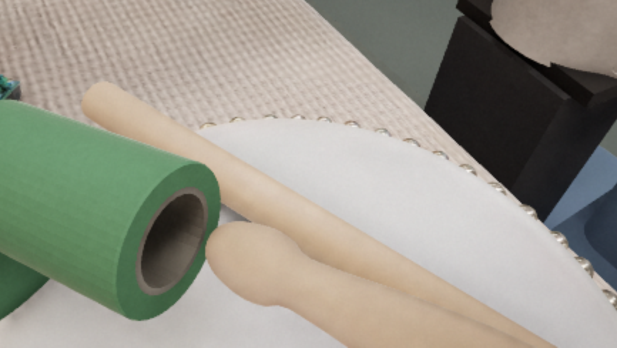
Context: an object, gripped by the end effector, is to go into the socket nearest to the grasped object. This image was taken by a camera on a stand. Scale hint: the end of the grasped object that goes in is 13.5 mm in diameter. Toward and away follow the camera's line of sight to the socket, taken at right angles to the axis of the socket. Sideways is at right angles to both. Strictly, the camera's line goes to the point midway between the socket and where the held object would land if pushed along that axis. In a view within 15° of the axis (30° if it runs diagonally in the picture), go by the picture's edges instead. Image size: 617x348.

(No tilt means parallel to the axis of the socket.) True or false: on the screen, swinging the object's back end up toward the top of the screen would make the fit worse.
False

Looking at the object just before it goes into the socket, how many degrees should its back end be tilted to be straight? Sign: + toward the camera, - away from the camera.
+9°

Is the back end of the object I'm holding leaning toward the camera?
No.

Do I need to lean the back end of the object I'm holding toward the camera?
Yes.

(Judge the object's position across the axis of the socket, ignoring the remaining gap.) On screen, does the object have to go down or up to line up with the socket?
Down

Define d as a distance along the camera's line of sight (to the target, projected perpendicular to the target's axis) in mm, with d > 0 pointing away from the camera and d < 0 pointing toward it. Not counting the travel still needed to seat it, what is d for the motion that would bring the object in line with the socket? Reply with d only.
-1.7

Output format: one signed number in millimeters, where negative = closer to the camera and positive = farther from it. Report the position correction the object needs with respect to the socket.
-1.7
